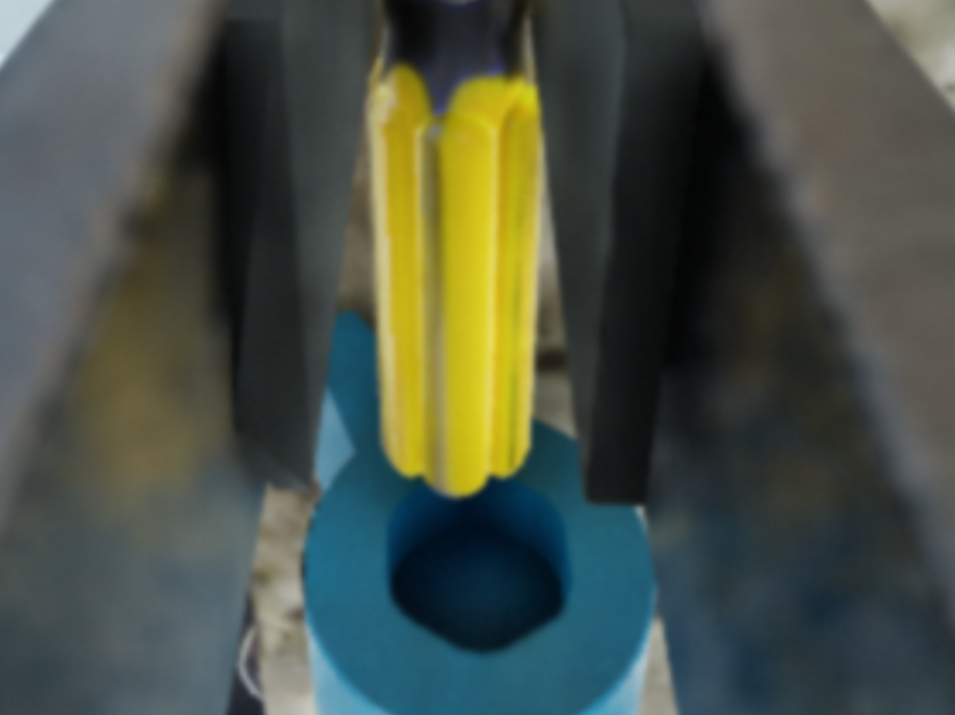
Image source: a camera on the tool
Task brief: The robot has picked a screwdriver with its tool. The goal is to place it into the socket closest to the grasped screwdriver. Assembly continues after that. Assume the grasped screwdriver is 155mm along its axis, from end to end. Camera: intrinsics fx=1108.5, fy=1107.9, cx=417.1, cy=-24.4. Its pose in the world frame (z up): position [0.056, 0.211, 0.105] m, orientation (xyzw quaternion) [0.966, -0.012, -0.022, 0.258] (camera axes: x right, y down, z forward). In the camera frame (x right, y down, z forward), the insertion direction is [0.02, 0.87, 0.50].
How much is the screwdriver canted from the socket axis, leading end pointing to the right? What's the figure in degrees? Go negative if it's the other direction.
0
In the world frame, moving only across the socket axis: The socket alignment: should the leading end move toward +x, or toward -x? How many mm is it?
+x, 2 mm
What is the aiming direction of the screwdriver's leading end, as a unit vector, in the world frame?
[-0.01, -1.00, 0.05]
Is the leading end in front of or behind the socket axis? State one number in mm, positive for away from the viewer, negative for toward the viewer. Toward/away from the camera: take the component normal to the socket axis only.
11
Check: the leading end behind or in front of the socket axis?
behind
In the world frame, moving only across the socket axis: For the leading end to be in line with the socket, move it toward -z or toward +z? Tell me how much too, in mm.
+z, 11 mm
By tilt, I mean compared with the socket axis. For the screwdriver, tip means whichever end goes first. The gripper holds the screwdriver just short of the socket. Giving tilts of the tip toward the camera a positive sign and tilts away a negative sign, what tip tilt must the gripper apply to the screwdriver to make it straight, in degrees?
-3°
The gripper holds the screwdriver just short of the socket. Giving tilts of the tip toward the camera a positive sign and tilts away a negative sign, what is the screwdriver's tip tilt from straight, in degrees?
+3°
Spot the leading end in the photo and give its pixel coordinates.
[455, 440]
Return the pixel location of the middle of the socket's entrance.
[477, 552]
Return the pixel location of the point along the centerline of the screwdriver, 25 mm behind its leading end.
[454, 270]
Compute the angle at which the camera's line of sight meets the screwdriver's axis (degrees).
40°
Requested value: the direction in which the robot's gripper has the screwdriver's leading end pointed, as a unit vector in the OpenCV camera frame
[0.02, 0.89, 0.46]
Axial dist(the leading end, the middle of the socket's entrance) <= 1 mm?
no
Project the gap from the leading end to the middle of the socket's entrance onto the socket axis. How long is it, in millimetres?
4 mm
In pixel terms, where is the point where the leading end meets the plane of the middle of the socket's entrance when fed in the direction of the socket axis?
[455, 461]
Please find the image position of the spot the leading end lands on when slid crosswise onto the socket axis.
[477, 531]
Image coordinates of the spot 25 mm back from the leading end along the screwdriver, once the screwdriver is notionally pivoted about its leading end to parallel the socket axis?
[455, 278]
